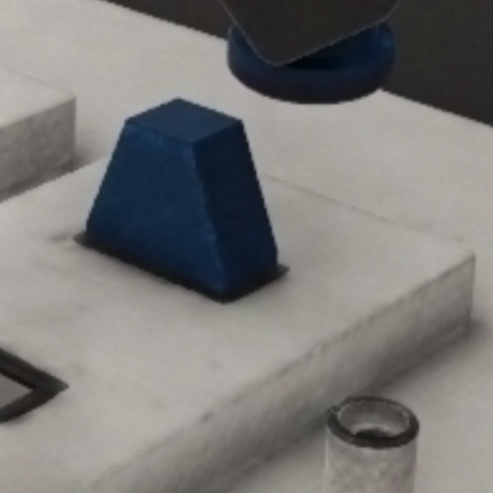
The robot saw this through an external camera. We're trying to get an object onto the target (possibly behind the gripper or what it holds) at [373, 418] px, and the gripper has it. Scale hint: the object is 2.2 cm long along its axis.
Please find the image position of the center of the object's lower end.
(310, 68)
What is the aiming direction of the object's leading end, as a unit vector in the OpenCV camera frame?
[-0.02, 0.91, 0.42]
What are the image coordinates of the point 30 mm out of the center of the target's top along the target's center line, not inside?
(393, 114)
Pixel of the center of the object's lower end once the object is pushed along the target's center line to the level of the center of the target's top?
(293, 408)
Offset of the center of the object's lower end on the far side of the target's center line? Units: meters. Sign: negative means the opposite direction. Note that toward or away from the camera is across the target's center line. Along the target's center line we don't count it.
0.0008
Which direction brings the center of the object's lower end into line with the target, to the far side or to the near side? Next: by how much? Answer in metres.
near side, 0.0008 m
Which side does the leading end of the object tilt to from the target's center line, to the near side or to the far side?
far side
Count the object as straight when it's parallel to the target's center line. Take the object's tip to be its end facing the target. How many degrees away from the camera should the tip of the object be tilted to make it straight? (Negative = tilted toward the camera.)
-5°
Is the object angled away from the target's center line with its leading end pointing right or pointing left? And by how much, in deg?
0°
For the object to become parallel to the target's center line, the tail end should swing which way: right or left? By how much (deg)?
0°
